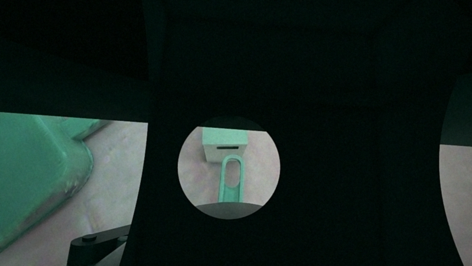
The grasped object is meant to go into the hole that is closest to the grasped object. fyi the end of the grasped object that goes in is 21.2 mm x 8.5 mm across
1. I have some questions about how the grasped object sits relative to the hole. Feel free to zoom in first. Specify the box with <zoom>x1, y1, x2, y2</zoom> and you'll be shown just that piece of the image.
<zoom>180, 110, 280, 210</zoom>
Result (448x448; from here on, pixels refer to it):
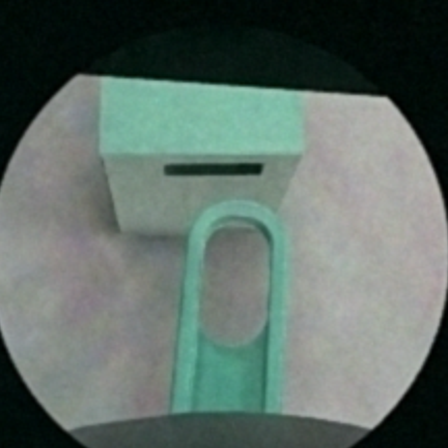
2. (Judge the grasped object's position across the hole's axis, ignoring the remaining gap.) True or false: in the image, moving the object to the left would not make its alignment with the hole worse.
True
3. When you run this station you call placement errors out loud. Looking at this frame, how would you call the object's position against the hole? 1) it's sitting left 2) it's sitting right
2
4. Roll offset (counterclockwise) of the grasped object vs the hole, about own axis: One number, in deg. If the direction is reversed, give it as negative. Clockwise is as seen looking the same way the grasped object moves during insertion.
2.1
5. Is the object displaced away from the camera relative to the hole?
No
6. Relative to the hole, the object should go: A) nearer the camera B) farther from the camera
B
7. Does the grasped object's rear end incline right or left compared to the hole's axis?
Left
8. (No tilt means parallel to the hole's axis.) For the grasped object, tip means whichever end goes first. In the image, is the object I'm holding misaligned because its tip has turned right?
Yes
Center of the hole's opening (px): [213, 169]
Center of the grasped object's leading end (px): [240, 203]
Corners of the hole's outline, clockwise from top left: [163, 164], [265, 163], [261, 175], [164, 176]
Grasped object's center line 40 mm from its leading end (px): [226, 403]
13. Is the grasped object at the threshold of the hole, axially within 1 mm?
No
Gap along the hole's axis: 10.1 mm
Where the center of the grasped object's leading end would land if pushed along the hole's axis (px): [238, 157]
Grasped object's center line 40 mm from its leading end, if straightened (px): [246, 403]
